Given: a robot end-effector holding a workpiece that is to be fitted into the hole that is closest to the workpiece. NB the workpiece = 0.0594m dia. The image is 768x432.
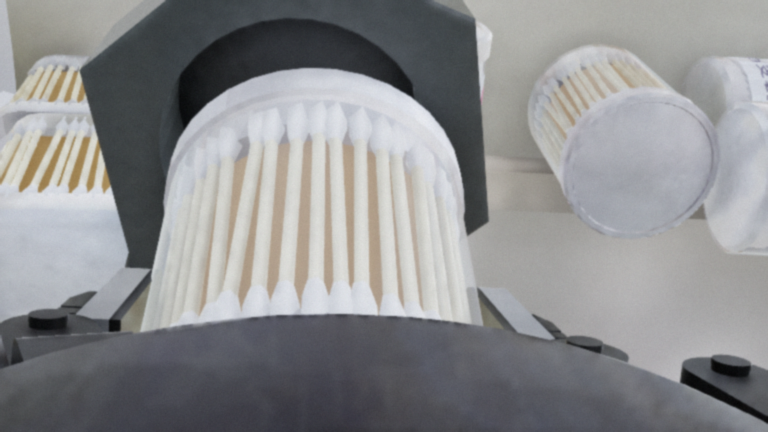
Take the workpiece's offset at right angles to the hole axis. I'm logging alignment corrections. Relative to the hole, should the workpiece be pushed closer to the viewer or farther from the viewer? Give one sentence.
It should be pushed closer to the viewer.
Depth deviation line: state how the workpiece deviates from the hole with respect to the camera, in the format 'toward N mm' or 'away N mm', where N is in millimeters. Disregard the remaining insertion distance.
away 1.0 mm
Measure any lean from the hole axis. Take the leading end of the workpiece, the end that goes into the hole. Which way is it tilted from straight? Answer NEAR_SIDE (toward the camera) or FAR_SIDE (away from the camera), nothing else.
NEAR_SIDE
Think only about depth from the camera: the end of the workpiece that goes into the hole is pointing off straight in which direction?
Toward the camera
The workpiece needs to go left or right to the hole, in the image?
Left
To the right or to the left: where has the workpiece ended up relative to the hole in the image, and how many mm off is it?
To the right, 4.4 mm
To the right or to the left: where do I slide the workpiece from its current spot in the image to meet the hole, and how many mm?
To the left, 4.4 mm
